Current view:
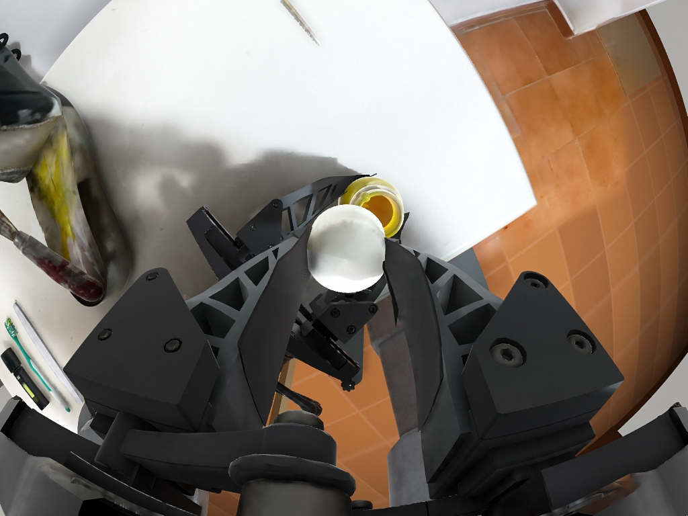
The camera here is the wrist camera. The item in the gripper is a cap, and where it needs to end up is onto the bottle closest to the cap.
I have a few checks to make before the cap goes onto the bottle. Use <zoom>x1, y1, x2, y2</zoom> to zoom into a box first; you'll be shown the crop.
<zoom>250, 140, 450, 340</zoom>
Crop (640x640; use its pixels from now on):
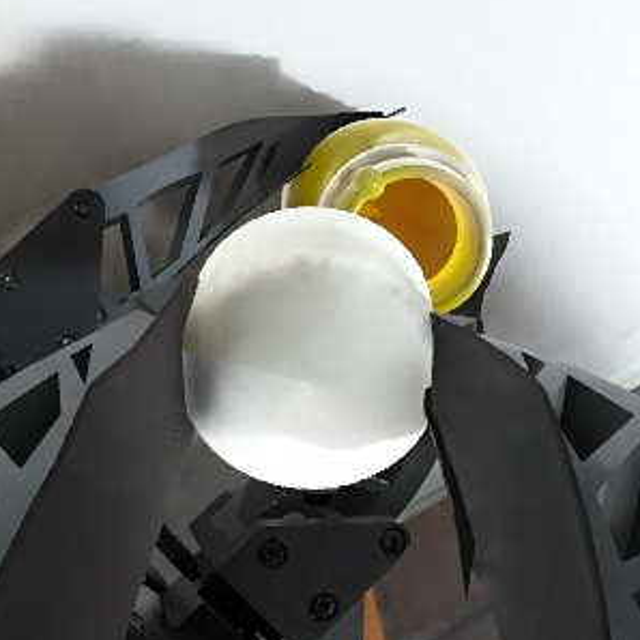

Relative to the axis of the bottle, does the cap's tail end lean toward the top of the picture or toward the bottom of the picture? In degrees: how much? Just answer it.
Down, 14°

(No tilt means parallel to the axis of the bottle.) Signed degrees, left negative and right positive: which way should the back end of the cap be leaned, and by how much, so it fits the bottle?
+3°

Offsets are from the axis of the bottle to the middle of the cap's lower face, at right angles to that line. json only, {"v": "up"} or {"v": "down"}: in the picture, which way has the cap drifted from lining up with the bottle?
{"v": "down"}

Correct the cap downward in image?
No

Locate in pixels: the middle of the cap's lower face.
(311, 320)

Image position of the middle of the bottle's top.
(413, 239)

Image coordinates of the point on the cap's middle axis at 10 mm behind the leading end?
(310, 356)

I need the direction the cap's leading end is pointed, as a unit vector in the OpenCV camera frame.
[0.02, -0.48, 0.87]

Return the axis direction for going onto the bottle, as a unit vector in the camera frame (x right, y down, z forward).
[-0.04, -0.26, 0.96]

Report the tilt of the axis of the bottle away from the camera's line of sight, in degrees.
11°

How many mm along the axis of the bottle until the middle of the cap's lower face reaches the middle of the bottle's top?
Hard to tell when looking along the axis: probably 18 to 35 mm. A side view would help.

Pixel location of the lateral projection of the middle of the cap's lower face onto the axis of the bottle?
(450, 269)

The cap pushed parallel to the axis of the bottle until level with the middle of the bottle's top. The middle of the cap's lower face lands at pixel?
(301, 280)
